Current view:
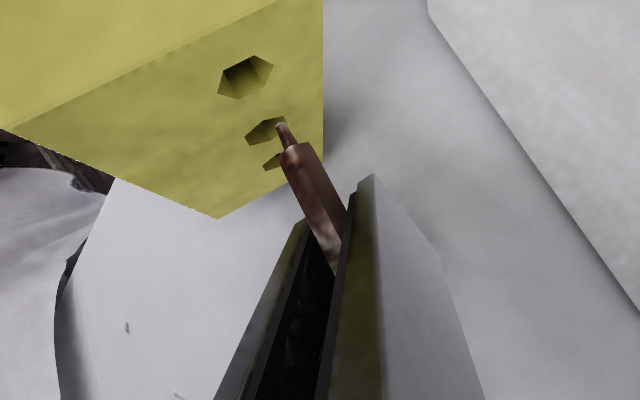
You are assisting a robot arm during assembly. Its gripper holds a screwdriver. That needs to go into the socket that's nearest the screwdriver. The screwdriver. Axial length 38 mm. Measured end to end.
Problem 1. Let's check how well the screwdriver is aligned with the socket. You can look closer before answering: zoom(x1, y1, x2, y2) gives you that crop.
zoom(170, 70, 380, 280)
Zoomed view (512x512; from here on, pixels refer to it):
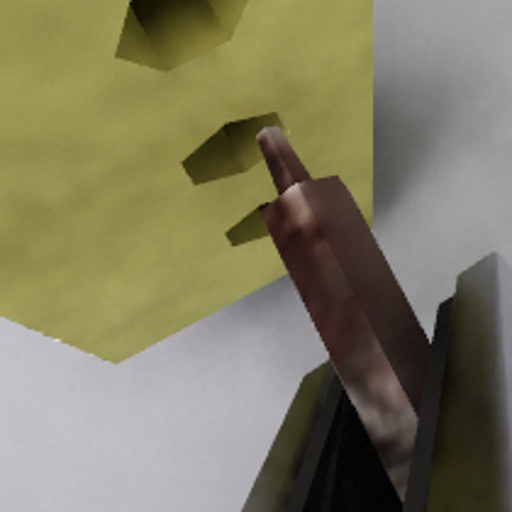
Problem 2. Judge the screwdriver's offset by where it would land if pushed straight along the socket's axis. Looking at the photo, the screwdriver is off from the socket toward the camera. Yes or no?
Yes
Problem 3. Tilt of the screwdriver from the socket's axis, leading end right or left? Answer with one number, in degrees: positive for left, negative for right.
-2
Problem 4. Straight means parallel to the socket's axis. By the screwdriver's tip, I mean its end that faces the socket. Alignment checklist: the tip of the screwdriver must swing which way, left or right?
left
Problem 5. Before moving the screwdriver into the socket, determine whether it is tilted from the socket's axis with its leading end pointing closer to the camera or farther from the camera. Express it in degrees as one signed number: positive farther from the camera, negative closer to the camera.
5
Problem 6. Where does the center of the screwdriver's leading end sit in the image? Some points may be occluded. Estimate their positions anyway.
(268, 134)
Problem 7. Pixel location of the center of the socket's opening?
(237, 149)
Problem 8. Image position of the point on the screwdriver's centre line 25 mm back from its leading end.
(400, 394)
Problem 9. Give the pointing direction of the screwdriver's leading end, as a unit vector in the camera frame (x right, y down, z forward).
[-0.44, -0.86, 0.25]
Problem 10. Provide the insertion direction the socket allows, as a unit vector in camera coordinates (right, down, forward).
[-0.48, -0.86, 0.17]
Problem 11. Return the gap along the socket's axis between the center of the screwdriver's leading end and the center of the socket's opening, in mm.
1.9 mm
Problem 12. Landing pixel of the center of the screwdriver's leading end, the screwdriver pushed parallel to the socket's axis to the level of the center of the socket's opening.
(257, 116)
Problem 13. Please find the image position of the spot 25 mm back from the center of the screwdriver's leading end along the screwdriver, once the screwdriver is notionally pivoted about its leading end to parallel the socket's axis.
(413, 391)
